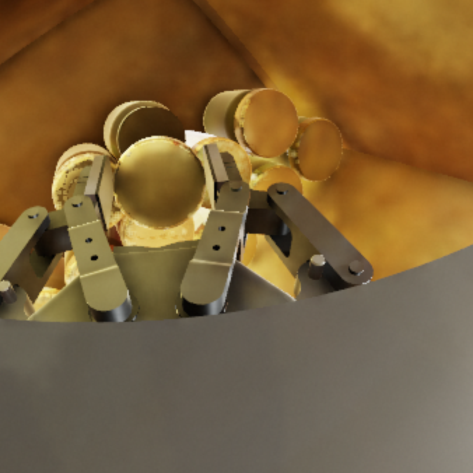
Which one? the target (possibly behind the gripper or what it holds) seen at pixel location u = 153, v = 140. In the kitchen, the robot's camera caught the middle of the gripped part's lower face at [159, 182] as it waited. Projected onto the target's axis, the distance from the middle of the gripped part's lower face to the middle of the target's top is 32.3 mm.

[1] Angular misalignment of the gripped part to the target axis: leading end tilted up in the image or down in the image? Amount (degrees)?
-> down, 4 degrees

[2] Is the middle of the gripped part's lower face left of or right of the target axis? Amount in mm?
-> left, 4 mm

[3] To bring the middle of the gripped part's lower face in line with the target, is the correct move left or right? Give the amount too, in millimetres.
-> right, 4 mm

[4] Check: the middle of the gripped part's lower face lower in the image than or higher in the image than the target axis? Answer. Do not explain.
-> lower

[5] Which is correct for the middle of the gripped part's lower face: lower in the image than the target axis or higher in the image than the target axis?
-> lower

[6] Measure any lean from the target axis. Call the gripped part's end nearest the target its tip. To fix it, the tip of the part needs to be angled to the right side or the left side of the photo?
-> It needs to be angled to the left side.

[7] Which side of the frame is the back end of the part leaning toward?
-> Left

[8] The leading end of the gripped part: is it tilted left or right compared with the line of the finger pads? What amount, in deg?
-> 0 degrees
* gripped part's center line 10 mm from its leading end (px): [159, 185]
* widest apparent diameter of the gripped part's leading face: 92 px
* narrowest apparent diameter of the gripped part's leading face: 90 px
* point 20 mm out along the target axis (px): [161, 143]
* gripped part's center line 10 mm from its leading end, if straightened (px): [164, 186]
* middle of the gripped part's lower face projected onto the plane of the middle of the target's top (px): [147, 171]
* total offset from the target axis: 20 mm
